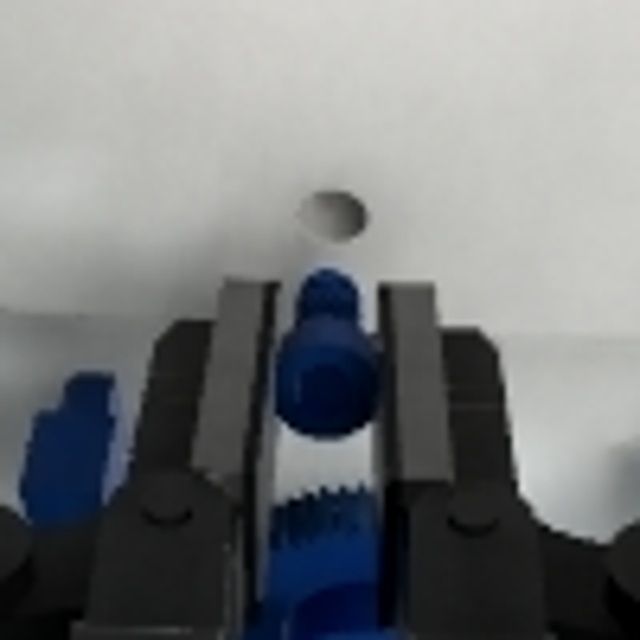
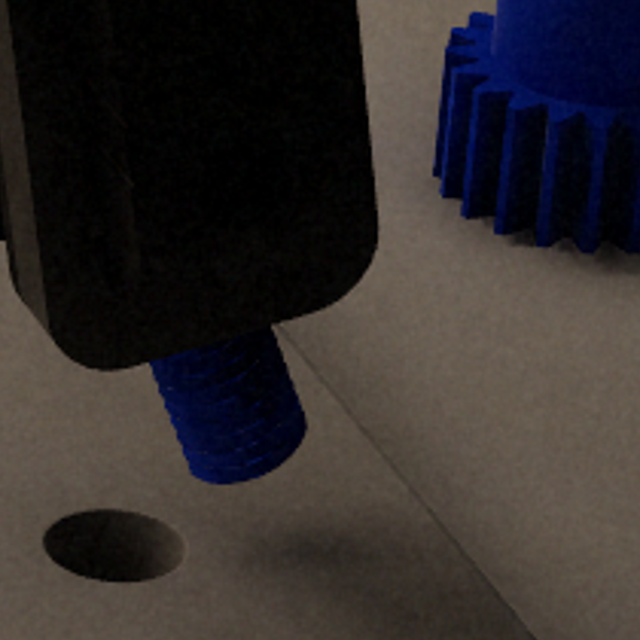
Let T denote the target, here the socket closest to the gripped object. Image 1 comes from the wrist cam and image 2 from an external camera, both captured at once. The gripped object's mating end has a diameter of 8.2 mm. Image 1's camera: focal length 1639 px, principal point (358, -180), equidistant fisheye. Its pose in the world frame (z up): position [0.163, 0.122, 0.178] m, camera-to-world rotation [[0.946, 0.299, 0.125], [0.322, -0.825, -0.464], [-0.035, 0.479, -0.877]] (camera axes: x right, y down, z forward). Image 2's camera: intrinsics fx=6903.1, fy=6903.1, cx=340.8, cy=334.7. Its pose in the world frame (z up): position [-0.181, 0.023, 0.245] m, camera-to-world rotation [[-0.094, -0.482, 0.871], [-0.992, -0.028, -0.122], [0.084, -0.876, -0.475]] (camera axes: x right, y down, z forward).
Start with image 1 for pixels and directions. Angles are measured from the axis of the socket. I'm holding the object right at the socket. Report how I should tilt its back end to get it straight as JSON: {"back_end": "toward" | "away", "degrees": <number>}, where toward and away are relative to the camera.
{"back_end": "away", "degrees": 22}
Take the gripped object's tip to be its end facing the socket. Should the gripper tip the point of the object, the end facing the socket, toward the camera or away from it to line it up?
Toward the camera
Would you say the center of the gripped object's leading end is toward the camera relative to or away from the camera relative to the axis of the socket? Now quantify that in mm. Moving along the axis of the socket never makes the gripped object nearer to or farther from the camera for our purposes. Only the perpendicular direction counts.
away, 8.7 mm
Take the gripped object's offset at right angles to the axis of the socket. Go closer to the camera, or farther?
Closer.
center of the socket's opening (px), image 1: (332, 217)
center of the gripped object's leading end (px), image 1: (329, 298)
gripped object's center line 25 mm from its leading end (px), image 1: (326, 381)
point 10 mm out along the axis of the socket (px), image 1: (328, 271)
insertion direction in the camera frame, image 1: [0.04, -0.48, 0.88]
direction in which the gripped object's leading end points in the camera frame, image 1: [-0.01, -0.11, 0.99]
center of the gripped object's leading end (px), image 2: (248, 444)
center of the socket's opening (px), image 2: (115, 544)
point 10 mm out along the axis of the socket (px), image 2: (126, 409)
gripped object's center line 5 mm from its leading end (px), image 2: (225, 384)
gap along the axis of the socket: 6.1 mm
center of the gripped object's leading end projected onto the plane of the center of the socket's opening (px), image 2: (240, 526)
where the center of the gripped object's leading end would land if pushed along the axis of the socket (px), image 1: (331, 265)
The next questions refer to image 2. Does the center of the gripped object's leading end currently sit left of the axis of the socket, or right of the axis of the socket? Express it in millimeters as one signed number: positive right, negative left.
8.0
